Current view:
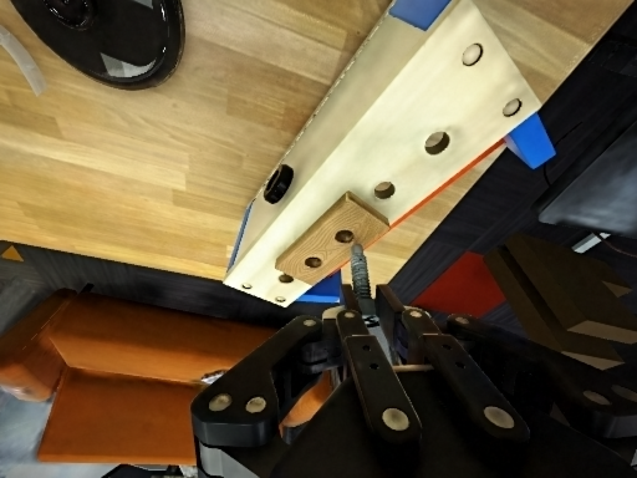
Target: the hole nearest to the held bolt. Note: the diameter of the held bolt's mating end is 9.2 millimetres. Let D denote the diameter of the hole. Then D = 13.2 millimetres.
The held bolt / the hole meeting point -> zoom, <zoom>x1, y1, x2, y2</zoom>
<zoom>300, 190, 430, 320</zoom>
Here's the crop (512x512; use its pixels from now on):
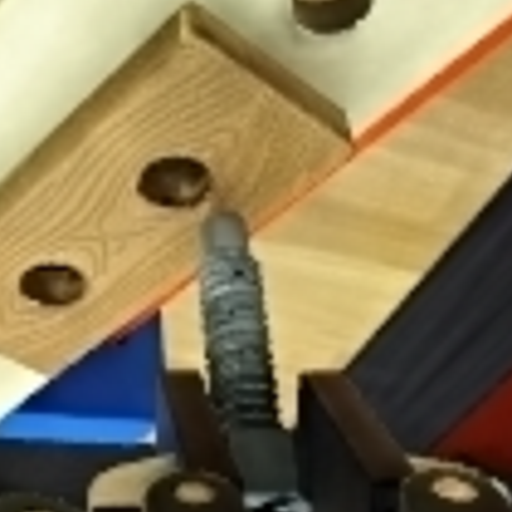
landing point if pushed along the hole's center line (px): [220, 205]
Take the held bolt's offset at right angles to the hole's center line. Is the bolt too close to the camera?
No.
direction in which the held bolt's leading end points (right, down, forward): [-0.02, -0.82, 0.57]
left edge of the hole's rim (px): [139, 188]
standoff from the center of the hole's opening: 4.7 mm
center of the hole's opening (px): [175, 184]
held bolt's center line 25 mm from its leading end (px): [238, 349]
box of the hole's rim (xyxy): [138, 157, 211, 209]
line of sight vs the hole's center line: 44 degrees
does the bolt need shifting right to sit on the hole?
no
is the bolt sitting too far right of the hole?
yes
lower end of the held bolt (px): [222, 223]
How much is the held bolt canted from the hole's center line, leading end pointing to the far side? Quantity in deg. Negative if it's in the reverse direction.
-11
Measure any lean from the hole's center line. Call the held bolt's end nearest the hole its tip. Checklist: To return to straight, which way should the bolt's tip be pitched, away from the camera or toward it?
The tip should be pitched 11° away from the camera.
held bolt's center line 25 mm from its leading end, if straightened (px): [237, 334]
